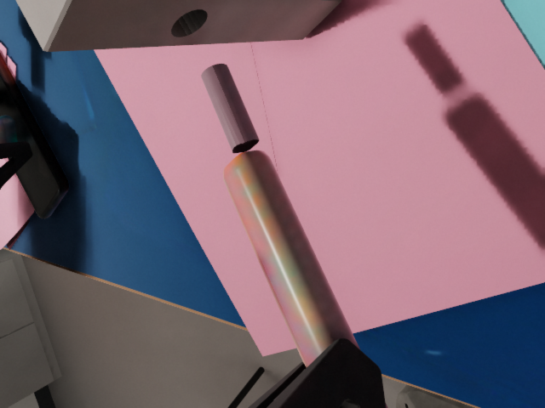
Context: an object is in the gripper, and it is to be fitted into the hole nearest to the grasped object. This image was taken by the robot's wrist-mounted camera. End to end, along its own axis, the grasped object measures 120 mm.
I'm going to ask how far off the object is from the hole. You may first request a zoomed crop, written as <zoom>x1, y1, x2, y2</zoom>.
<zoom>100, 0, 310, 210</zoom>
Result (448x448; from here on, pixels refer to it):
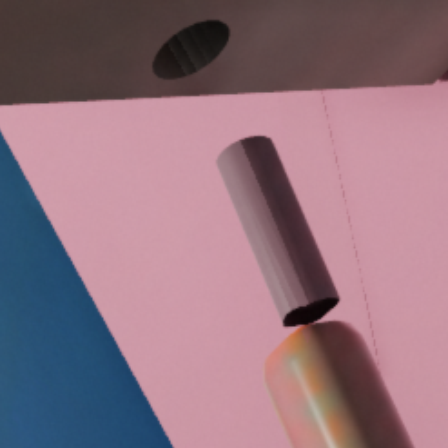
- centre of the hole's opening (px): (191,50)
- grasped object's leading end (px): (244,152)
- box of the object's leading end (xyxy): [216, 133, 272, 171]
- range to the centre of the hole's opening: 15.3 cm
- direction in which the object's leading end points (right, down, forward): [-0.40, -0.89, 0.21]
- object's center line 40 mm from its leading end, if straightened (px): (382,392)
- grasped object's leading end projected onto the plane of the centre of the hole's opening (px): (199,75)
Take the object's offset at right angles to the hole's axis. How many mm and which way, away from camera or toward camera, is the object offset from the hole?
7.4 mm away from the camera.
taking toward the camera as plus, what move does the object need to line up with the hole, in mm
+7.4 mm
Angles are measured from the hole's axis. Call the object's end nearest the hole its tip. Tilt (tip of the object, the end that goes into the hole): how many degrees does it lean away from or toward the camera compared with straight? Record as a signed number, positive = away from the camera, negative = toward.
7°
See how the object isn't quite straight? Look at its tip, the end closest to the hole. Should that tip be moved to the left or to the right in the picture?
Left
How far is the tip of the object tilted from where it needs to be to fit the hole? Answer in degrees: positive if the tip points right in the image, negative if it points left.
+5°
